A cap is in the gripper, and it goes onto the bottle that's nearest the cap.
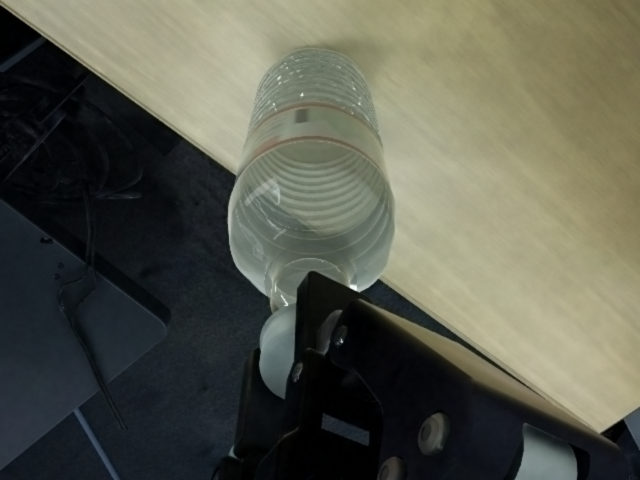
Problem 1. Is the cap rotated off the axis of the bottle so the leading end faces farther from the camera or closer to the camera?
farther
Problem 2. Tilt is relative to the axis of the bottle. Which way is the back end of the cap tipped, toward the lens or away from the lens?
Toward the lens
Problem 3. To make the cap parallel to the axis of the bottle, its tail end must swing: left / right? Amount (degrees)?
right, 2.8°
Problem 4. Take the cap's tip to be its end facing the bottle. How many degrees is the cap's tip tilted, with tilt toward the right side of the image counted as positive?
2.8°
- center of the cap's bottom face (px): (310, 343)
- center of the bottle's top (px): (310, 290)
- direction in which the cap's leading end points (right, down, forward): [0.05, -0.48, 0.88]
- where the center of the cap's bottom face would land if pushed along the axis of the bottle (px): (311, 290)
